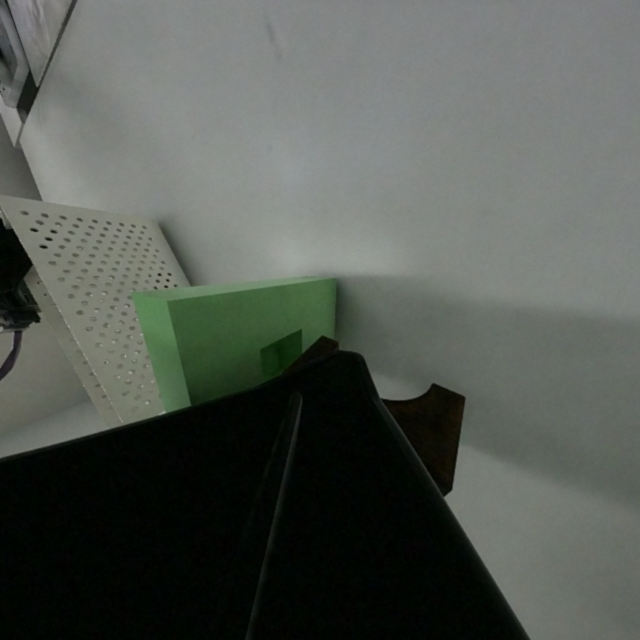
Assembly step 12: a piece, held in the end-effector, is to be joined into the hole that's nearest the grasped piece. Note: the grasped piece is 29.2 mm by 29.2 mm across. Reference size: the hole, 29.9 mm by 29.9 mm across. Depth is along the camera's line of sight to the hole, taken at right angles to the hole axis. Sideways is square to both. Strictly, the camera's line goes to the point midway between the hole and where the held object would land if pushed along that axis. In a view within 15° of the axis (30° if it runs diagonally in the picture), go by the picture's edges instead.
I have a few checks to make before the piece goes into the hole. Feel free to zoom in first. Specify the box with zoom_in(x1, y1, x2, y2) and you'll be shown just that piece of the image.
zoom_in(180, 210, 510, 540)
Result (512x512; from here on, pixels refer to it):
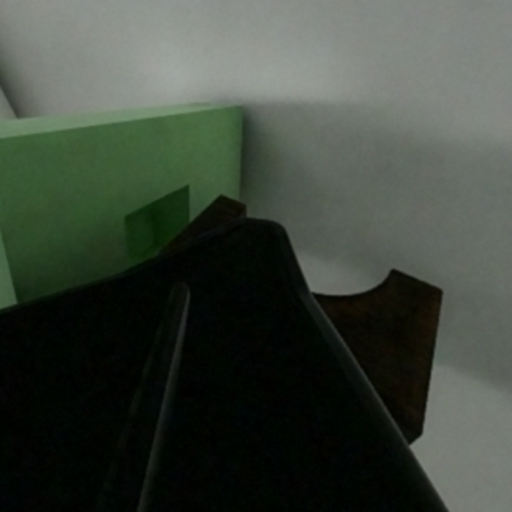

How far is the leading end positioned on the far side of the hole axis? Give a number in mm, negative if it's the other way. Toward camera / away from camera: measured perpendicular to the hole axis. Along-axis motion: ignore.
3.7

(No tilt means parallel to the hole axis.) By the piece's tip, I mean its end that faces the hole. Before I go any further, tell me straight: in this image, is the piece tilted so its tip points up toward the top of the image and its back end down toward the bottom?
Yes

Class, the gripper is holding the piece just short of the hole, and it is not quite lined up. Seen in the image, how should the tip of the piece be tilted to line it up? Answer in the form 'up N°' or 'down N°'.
down 9°

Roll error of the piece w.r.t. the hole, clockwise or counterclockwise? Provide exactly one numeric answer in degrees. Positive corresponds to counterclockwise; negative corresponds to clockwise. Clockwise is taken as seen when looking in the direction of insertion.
18

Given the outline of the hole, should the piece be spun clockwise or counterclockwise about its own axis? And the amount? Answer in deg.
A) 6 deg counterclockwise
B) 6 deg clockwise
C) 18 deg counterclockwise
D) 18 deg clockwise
D
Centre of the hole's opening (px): (163, 240)
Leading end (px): (196, 253)
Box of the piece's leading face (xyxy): [152, 192, 225, 314]
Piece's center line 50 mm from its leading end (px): (364, 354)
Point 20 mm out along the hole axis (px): (216, 259)
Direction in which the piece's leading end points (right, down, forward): [-0.80, -0.30, 0.52]
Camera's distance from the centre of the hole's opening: 9.8 cm
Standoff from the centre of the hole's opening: 11.2 mm
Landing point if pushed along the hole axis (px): (168, 243)
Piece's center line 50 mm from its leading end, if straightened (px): (373, 317)
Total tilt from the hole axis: 9 deg
